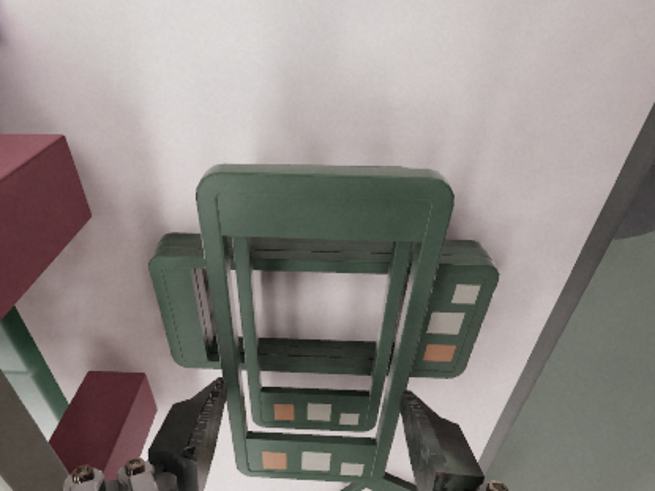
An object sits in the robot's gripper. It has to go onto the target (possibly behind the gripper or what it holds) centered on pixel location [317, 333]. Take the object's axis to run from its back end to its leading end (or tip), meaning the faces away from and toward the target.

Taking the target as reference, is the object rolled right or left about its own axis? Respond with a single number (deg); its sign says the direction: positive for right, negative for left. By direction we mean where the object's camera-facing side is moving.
0.4

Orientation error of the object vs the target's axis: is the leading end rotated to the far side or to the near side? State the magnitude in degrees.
Far side, 0.5°

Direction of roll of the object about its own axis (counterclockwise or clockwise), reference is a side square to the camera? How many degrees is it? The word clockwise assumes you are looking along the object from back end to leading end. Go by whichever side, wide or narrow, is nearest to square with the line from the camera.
Clockwise, 0.7°

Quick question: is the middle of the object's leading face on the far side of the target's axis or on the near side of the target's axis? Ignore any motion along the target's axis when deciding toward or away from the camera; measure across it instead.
Near side

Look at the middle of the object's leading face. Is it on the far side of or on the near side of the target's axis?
Near side

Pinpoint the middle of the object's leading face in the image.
x=314, y=362

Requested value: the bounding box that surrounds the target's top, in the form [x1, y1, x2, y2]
[222, 169, 428, 434]

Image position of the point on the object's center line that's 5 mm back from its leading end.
x=314, y=370

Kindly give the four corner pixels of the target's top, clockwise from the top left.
x=222, y=169, x=428, y=173, x=375, y=434, x=251, y=428

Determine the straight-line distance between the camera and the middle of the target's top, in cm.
21.8 cm

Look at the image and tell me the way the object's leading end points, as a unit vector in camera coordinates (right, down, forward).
[0.06, -0.64, 0.76]

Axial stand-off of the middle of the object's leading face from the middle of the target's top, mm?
35 mm

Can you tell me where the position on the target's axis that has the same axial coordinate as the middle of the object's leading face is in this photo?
x=316, y=386

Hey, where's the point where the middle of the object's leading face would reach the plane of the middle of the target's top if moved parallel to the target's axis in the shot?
x=316, y=309
